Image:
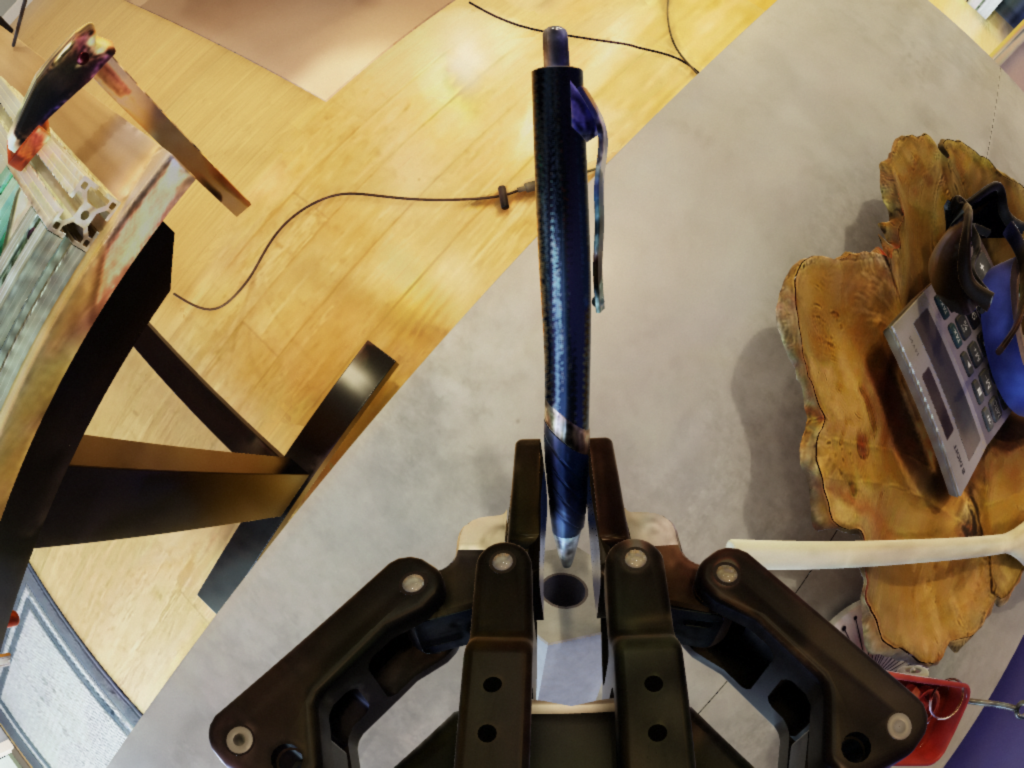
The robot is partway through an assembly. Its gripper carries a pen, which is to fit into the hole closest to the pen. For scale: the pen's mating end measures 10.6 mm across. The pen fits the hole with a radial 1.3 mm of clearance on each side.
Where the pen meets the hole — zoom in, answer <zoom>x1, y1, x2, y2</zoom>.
<zoom>470, 430, 690, 650</zoom>
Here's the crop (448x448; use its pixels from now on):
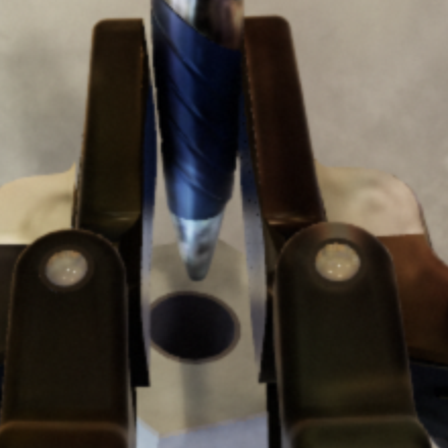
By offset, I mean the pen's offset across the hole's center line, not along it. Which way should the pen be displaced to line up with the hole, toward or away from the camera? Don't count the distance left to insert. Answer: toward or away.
toward
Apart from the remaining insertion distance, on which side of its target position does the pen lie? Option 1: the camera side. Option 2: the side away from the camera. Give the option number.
2
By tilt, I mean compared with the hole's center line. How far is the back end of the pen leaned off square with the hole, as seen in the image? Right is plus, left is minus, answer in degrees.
-6.0°
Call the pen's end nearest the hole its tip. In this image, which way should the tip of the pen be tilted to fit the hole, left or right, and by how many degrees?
Left, 6.0 degrees
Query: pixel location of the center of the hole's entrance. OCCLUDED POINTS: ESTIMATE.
(190, 326)
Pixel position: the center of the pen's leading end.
(197, 274)
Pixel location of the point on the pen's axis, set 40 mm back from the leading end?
(199, 54)
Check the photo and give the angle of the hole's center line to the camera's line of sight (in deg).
43.0°
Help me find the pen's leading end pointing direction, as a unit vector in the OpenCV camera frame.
[0.05, 0.91, 0.41]
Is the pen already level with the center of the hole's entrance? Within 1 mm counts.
No
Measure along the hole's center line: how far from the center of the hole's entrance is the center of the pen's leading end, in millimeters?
4.2 mm
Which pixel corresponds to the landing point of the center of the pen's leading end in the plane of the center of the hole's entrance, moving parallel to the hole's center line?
(193, 293)
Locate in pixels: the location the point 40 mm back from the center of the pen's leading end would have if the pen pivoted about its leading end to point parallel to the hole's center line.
(231, 55)
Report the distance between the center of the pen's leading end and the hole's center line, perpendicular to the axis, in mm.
7.0 mm
